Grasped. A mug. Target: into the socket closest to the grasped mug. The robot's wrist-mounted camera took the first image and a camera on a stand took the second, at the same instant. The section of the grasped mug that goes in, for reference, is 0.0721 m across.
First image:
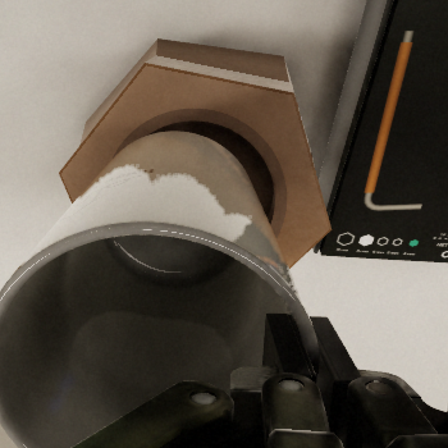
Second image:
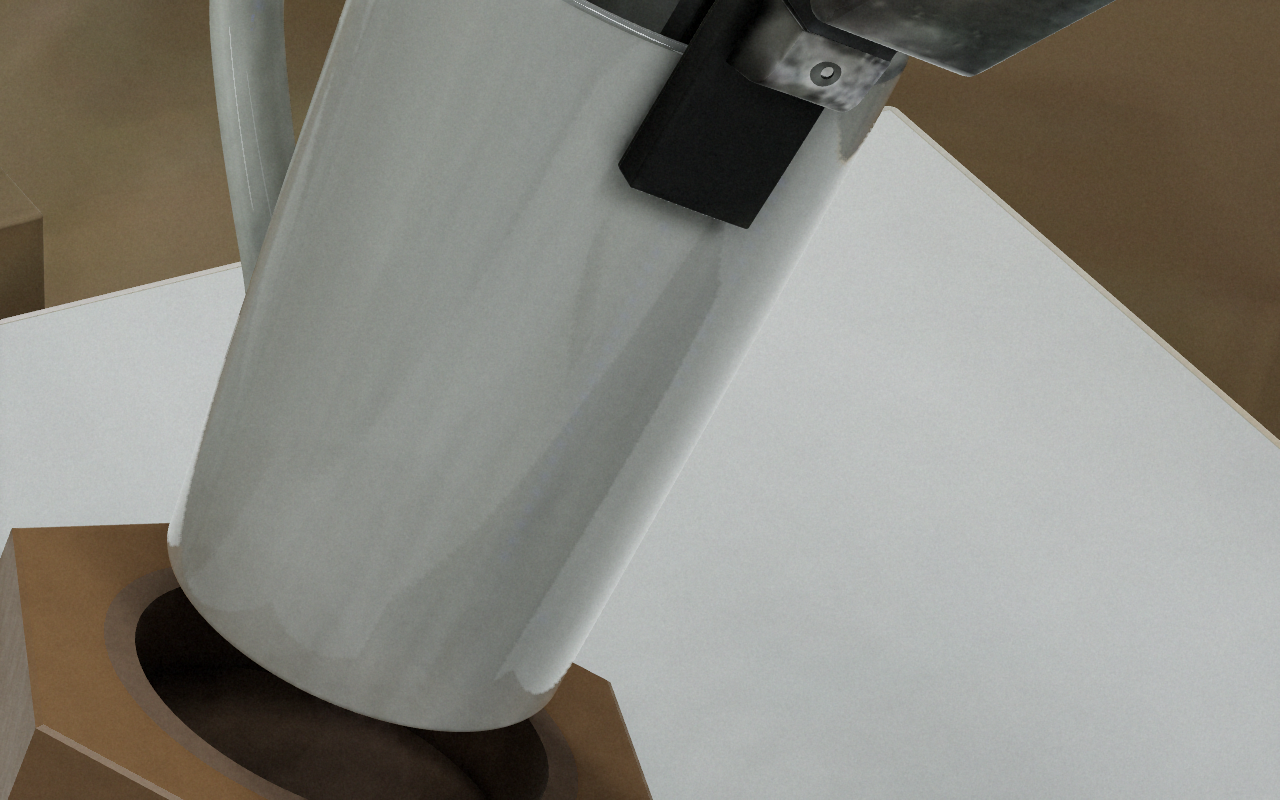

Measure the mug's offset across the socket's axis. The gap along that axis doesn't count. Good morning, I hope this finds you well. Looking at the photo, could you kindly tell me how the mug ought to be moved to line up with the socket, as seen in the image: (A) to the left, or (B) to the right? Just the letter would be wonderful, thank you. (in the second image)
B
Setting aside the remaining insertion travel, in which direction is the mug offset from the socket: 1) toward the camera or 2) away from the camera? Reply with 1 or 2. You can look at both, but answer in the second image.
2
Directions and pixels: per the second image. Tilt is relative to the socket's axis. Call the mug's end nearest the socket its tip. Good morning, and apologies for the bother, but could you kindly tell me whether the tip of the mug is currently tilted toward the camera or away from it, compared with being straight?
Away
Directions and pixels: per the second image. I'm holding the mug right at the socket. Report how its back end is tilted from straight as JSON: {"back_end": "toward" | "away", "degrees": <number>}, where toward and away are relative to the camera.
{"back_end": "toward", "degrees": 3}
